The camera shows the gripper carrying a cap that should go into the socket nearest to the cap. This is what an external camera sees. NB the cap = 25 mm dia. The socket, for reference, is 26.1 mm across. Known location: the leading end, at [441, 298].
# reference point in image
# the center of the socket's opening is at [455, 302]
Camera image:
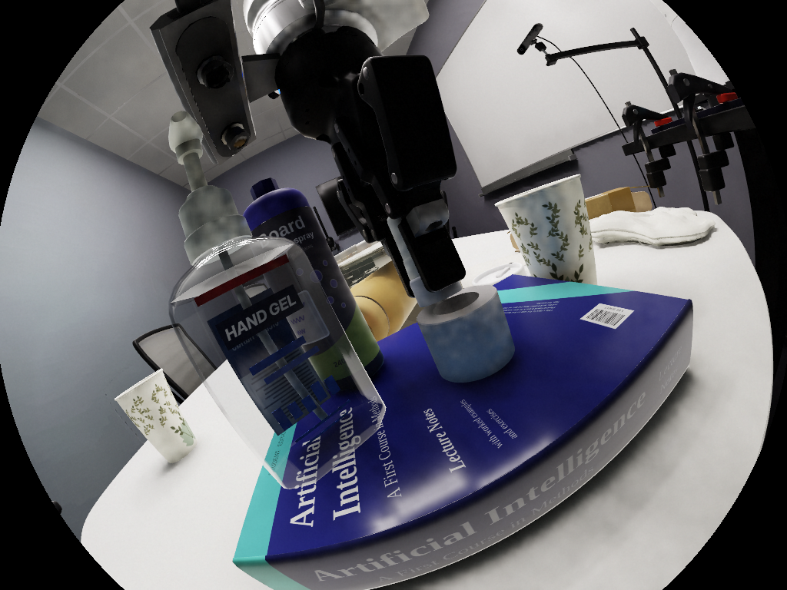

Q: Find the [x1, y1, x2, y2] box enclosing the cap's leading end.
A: [419, 288, 462, 307]
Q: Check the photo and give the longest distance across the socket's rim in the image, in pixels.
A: 49 px
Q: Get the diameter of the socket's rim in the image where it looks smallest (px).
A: 15 px
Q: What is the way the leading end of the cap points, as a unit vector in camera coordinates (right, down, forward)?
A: [0.41, 0.91, 0.01]
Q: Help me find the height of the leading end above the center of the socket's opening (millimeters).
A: 4.4 mm
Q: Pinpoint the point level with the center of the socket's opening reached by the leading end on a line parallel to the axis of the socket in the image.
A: [444, 305]
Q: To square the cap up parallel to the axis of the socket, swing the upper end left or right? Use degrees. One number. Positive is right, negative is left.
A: 2
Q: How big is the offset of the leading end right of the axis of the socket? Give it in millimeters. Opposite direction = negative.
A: -6.3
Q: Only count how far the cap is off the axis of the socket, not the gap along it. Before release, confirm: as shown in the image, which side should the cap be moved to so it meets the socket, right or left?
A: Right
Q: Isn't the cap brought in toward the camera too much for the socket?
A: No
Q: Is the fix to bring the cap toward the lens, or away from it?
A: Toward the lens, 3.6 mm.
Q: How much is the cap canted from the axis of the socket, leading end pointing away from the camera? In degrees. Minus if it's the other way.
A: -10
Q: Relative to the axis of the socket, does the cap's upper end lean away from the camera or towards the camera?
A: away
